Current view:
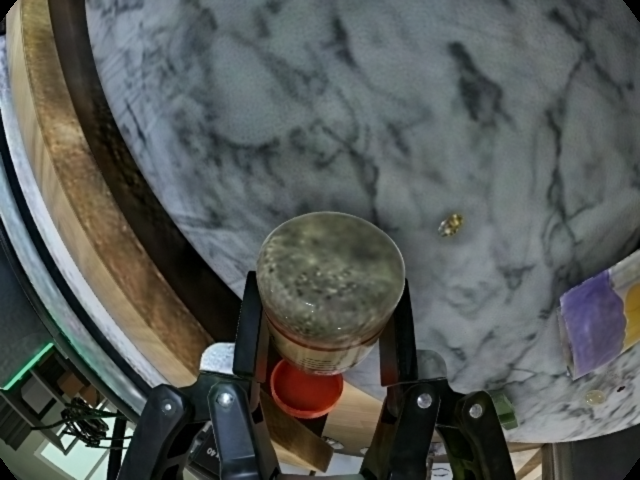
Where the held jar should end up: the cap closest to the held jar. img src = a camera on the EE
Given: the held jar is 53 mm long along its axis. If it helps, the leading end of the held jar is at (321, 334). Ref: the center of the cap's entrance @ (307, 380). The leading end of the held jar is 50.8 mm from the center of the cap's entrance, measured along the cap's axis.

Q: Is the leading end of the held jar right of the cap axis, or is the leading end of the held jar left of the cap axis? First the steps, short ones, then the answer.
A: Leading end at (321, 334), cap at (307, 380)
Gap along the axis ≈ 50.8 mm
Pushed straight in, it lands at (315, 384)
Its miss has a component of 9.1 px right
Scale that way ≈ 1.71 px/mm
Offset = 9.1 / 1.71 = 5.3 mm
Answer: Right
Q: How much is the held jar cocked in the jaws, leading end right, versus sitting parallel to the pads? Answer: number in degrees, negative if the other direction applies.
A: -1
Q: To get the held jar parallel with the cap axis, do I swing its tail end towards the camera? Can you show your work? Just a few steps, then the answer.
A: Leading end at (321, 334)
50 mm back along its center line: (333, 259)
If it were straight, that would be at (332, 238)
The difference has a component of 18.7 px towards the camera
At about 1.82 px/mm, that's 18.7 / 1.82 = 10.3 mm
Its tail end leans asin(10.3 / 50) = 12° that way, so its leading end points away from the camera
Answer: No
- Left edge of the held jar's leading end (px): (277, 329)
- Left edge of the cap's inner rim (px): (273, 377)
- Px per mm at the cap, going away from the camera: 1.4
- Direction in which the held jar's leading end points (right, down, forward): [-0.06, 0.71, 0.70]
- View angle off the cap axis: 27°
